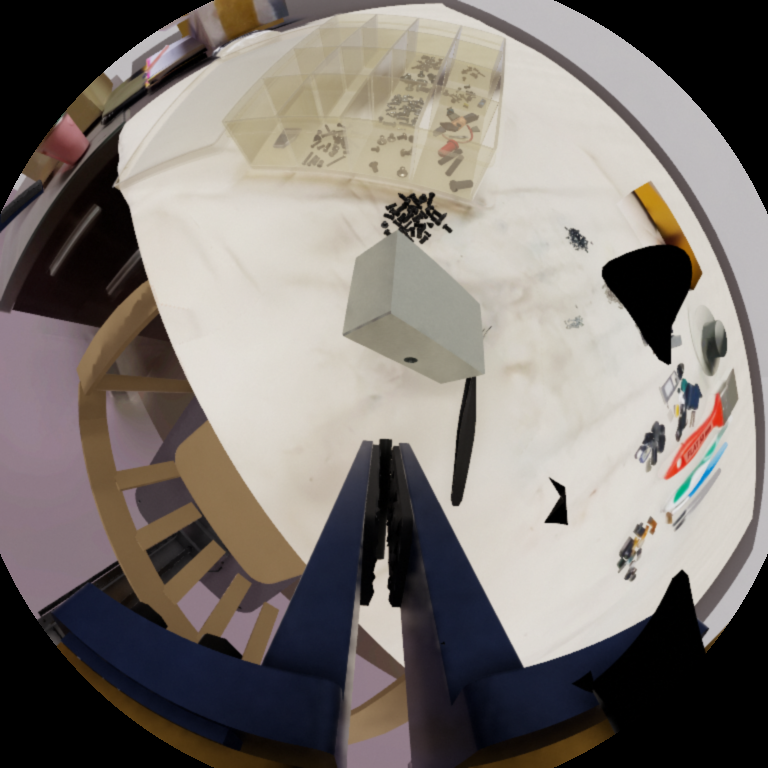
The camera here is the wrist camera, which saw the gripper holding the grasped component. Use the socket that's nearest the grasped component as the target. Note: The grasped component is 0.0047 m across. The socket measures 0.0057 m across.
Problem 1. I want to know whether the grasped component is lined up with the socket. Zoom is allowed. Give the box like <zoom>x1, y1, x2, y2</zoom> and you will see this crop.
<zoom>250, 270, 530, 550</zoom>
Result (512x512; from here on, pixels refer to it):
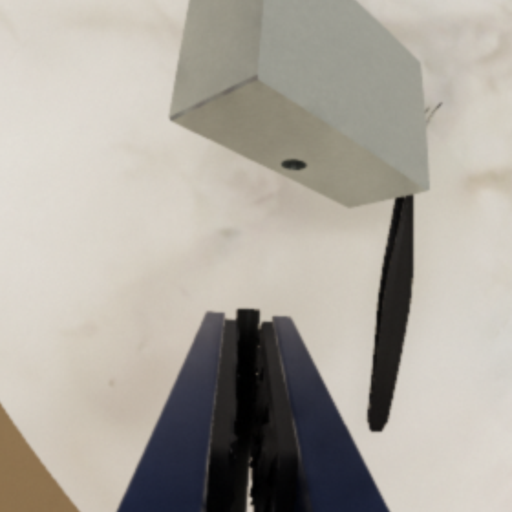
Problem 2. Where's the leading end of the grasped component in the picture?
(248, 309)
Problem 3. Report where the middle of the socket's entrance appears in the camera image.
(293, 164)
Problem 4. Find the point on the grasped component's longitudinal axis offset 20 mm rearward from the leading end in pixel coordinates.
(241, 408)
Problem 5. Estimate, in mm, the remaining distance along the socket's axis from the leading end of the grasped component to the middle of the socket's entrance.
33.5 mm
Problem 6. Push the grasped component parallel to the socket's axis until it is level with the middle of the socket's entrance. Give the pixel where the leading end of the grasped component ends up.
(260, 156)
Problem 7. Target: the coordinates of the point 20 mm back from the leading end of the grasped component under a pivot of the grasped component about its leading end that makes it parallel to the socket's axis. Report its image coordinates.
(240, 409)
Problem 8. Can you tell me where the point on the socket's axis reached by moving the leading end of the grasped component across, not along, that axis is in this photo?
(284, 314)
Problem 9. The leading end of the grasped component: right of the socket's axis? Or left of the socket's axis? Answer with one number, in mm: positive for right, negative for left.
-7.4
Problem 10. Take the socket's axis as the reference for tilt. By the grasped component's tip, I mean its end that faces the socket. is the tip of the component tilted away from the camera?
no
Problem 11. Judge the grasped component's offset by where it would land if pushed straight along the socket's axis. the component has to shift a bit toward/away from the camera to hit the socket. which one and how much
away, 3.3 mm
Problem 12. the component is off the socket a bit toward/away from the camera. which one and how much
toward, 3.3 mm
